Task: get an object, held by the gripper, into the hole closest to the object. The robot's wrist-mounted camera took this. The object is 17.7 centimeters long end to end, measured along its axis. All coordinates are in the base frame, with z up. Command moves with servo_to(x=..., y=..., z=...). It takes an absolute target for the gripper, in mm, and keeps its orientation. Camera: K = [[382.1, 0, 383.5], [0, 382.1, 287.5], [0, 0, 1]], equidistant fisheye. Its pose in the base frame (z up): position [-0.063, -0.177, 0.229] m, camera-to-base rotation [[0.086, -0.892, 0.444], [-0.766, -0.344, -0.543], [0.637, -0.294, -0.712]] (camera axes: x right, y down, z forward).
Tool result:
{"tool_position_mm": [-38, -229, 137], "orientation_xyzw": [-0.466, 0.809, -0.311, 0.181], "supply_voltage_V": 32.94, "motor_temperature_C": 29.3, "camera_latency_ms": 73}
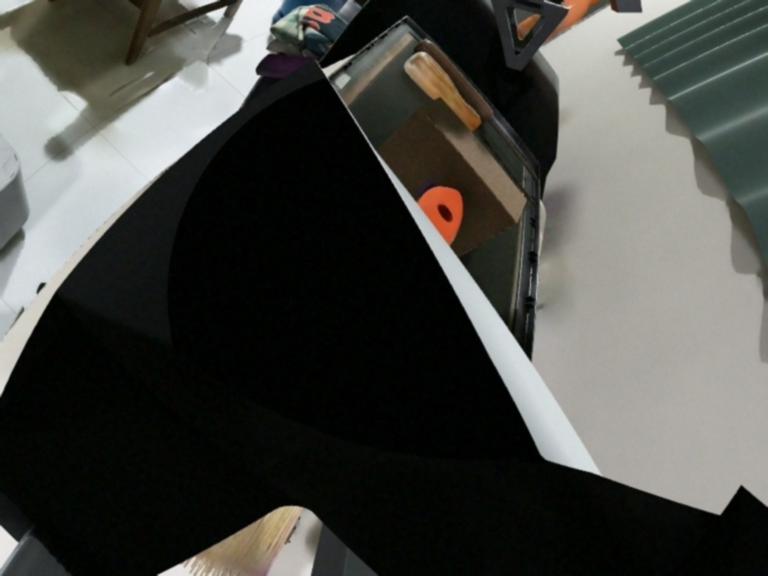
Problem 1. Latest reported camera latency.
73 ms
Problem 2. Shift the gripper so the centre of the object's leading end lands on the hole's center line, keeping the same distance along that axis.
servo_to(x=-39, y=-230, z=121)
